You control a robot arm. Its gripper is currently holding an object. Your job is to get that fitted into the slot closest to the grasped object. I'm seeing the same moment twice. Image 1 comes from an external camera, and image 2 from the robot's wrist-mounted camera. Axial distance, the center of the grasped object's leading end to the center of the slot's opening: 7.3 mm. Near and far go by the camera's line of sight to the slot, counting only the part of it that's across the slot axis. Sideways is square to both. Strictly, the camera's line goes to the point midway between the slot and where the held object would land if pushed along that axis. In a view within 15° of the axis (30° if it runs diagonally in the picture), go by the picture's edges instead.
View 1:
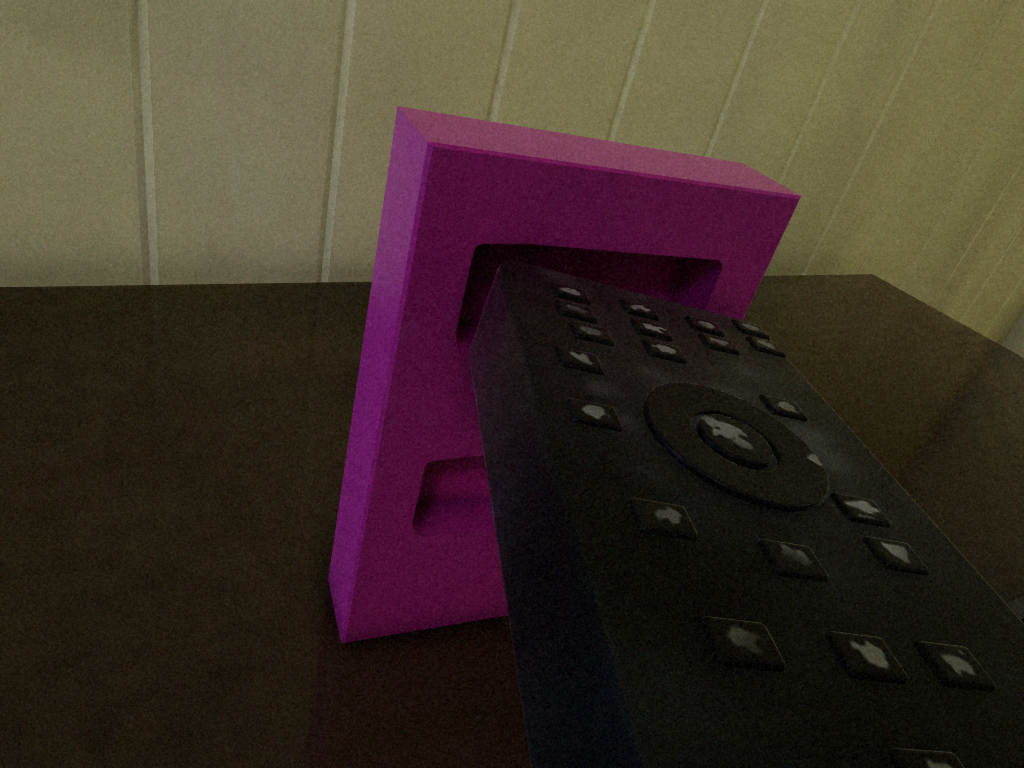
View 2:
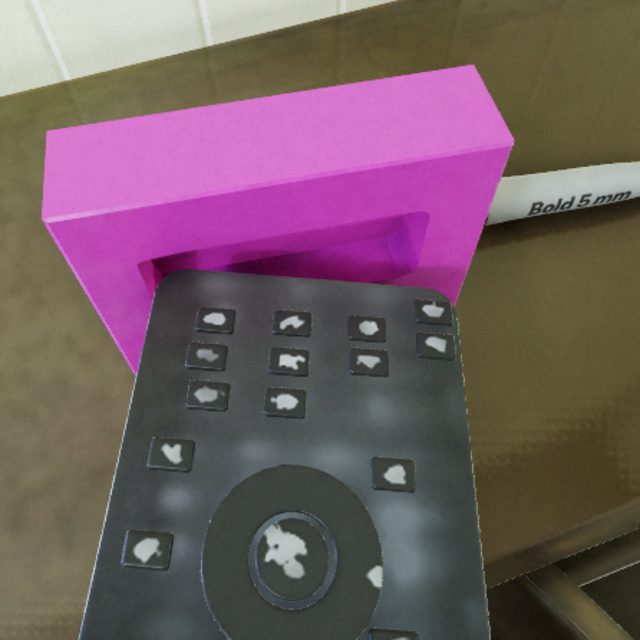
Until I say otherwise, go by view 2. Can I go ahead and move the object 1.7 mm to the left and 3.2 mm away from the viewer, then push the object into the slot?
Not yet. That move goes the wrong way. Tilt the object's back end 14° to the right and 2° away from the viewer, pivoting on its leading end. Turn it 5° anticlockwise, as seen from its back end. Shift the object 1.7 mm to the left and 3.2 mm toward the viewer. Then guide it straight in.
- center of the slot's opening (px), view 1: (593, 305)
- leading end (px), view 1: (613, 336)
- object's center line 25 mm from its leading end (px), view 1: (648, 405)
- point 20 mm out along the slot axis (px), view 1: (640, 357)
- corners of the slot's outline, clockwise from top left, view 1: (476, 239), (725, 260), (684, 356), (450, 354)
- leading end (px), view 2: (304, 303)
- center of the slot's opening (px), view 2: (288, 268)
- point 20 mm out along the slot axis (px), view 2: (306, 354)
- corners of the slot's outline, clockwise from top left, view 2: (134, 260), (431, 209), (415, 274), (161, 320)
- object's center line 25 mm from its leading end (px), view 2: (297, 421)
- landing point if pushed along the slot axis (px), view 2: (297, 274)
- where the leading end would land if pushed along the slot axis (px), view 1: (597, 318)
